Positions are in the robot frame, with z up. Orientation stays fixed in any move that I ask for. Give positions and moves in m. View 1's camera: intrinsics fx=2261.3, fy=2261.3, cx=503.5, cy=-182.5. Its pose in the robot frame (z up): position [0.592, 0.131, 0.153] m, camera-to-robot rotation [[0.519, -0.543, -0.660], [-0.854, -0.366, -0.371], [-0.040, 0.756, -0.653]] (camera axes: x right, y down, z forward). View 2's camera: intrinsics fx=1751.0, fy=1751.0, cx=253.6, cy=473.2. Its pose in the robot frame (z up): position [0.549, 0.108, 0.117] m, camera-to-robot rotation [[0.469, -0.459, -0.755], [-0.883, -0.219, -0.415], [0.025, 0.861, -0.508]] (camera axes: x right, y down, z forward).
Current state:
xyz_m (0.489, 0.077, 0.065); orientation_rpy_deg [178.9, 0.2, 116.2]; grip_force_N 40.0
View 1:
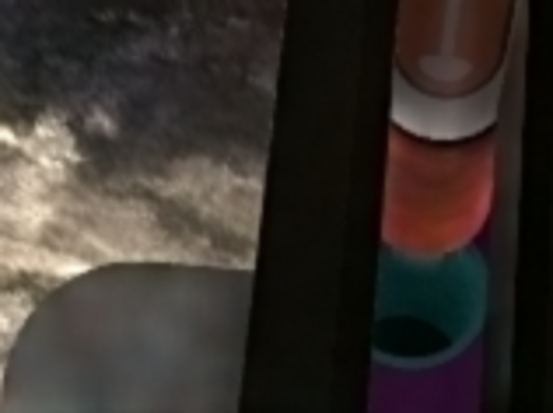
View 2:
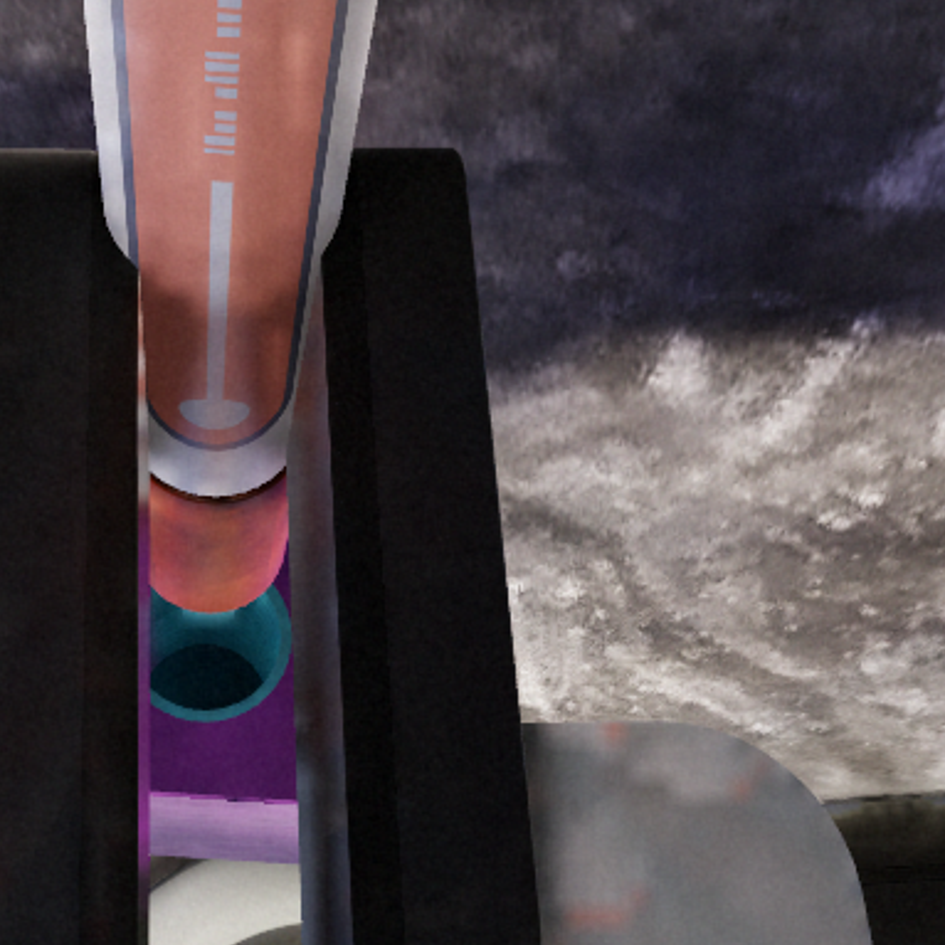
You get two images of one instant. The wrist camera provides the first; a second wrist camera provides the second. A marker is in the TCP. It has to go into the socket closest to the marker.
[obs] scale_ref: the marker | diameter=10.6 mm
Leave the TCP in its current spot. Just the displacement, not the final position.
(0.000, 0.000, 0.000)

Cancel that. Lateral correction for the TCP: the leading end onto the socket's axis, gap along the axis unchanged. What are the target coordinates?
(0.488, 0.077, 0.067)

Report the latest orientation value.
[178.9, 0.2, 116.2]
